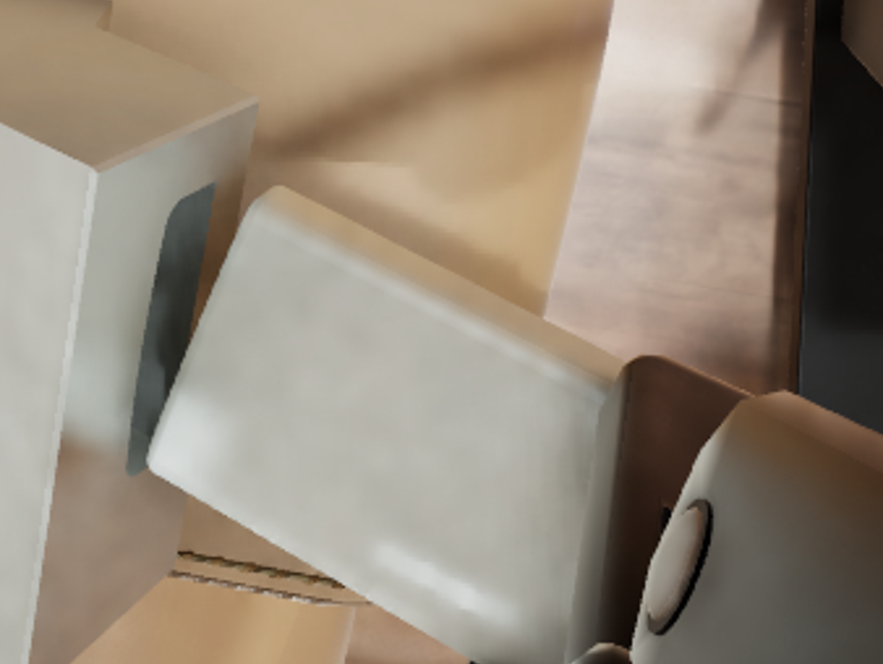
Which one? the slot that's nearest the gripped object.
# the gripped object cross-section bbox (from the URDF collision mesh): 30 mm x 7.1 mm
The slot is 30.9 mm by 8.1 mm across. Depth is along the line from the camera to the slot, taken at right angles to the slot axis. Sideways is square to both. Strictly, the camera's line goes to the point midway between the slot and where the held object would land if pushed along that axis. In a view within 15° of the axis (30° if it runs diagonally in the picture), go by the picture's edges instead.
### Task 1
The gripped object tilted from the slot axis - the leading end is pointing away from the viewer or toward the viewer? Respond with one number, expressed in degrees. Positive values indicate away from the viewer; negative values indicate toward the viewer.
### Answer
-15

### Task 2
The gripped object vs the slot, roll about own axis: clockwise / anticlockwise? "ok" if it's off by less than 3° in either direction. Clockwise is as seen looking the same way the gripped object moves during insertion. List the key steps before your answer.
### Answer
Across its leading end, its midline runs from (148, 458) to (259, 188)
Matched to the slot, that would run from (159, 444) to (249, 197)
So it's rolled about 10° clockwise
=> clockwise

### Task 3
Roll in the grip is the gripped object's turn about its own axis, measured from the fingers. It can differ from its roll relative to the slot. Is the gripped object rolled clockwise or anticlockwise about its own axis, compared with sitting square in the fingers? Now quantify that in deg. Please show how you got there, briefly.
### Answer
Across its leading end, its midline runs from (148, 458) to (259, 188)
Square in the fingers, that would run from (157, 447) to (251, 195)
So it's rolled about 8° clockwise
=> clockwise, 8°
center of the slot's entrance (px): (167, 336)
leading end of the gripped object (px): (202, 326)
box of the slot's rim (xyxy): [127, 187, 214, 474]
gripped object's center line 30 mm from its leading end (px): (490, 486)
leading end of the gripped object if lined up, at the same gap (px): (192, 350)
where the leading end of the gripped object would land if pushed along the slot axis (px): (177, 313)
